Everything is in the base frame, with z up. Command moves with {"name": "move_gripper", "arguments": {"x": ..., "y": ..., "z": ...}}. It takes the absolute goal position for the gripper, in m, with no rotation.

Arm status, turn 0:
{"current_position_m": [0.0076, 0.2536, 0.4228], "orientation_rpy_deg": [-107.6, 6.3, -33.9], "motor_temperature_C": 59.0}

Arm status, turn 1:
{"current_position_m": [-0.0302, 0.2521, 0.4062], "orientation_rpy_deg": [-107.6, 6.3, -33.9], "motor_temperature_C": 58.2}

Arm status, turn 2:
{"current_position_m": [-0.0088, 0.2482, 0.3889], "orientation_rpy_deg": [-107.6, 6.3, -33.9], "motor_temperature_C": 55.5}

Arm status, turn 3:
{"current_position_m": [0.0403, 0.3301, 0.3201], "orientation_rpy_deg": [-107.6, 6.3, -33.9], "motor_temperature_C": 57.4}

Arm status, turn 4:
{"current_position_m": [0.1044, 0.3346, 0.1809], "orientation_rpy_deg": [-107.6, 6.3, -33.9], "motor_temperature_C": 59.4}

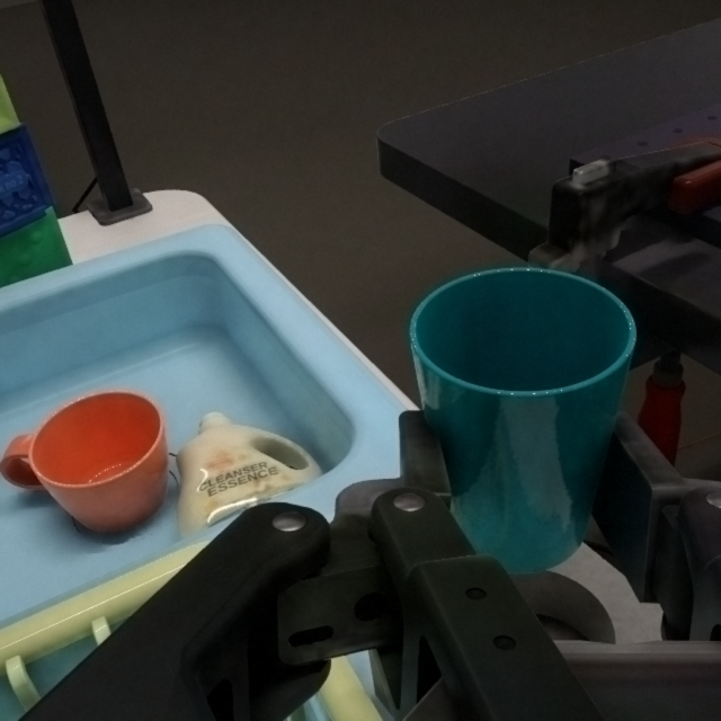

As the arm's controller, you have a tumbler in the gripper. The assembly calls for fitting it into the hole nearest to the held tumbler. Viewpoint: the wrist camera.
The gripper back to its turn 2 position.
{"name": "move_gripper", "arguments": {"x": -0.0088, "y": 0.2482, "z": 0.3889}}
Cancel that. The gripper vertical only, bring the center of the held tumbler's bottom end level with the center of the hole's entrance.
{"name": "move_gripper", "arguments": {"x": 0.1044, "y": 0.3346, "z": 0.1522}}
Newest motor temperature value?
59.4 C
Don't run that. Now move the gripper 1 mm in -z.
{"name": "move_gripper", "arguments": {"x": 0.1044, "y": 0.3346, "z": 0.1799}}
